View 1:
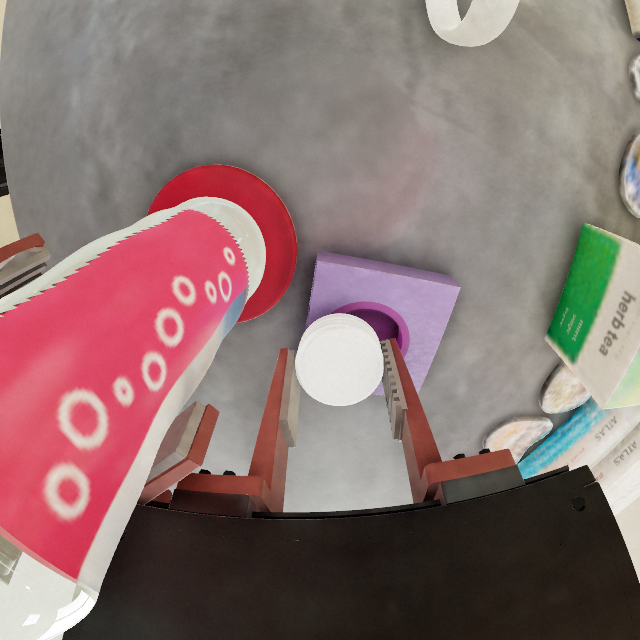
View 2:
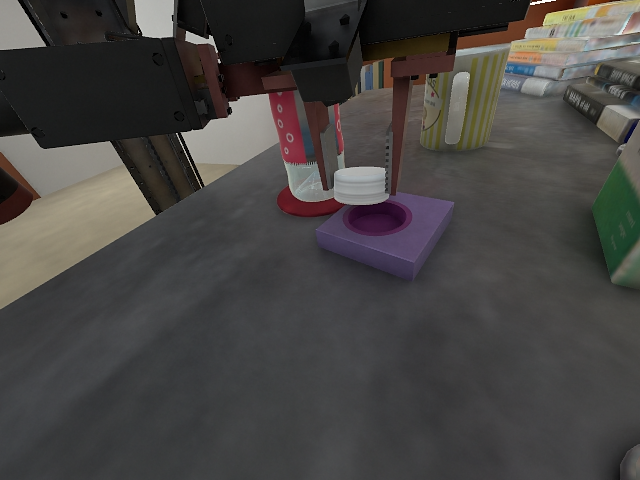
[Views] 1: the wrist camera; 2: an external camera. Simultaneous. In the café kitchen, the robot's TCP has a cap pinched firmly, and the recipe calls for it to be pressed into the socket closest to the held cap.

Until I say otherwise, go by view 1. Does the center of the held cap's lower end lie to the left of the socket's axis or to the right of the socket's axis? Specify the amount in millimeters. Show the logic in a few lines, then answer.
Leading end at (339, 352), socket at (363, 344)
Gap along the axis ≈ 12.1 mm
Pushed straight in, it lands at (339, 338)
Its miss has a component of 23.1 px to the left
Scale that way ≈ 1.91 px/mm
Offset = 23.1 / 1.91 = 12.1 mm
So: Left, 12.1 mm

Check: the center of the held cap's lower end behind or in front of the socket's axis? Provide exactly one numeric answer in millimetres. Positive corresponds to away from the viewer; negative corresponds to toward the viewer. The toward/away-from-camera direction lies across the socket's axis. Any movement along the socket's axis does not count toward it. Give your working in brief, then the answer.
View 1: leading end at (339, 352), socket at (363, 344)
View 2: leading end at (361, 197), socket at (376, 215)
Let g be the gap along the axis, d the offset away from view 1's camera, and s the offset to the right in view 1
s ≈ -12.1 mm
In view 1 it looks 2.3 mm out along the axis: 0.56 g + 0.83 d + 0.05 s = 2.3
In view 2 it looks 14.1 mm out along the axis: 0.85 g - 0.52 d - 0.12 s = 14.1
Solving: g = 12.0 mm, d = -4.6 mm
So: -4.6

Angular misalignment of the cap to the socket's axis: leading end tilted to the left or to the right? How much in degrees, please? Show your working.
Leading end at (339, 352)
10 mm back along its center line: (339, 360)
If it were straight, that would be at (340, 364)
The difference has a component of 0.0 px to the left
At about 2.17 px/mm, that's 0.0 / 2.17 = 0.0 mm
Its tail end leans asin(0.0 / 10) = 0° that way
So: 0°

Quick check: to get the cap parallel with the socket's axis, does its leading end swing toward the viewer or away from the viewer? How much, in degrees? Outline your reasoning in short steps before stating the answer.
If it were straight, the cap would be seen about 35° from end-on
It's seen about 22° from end-on
Its tail end leans 35 - 22 = 13° toward the viewer, so its leading end points away from the viewer
So: Toward, 13°
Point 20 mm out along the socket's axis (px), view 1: (366, 367)
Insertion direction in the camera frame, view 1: [0.04, -0.49, 0.87]
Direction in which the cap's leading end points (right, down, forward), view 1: [0.07, -0.29, 0.96]
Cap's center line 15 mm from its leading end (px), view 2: (361, 176)
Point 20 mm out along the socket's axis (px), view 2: (376, 191)
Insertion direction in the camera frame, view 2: [0.14, 0.79, 0.59]
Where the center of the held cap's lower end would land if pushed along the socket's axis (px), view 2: (361, 211)

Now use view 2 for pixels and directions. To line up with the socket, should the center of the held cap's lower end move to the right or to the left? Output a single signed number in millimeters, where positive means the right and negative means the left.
10.6
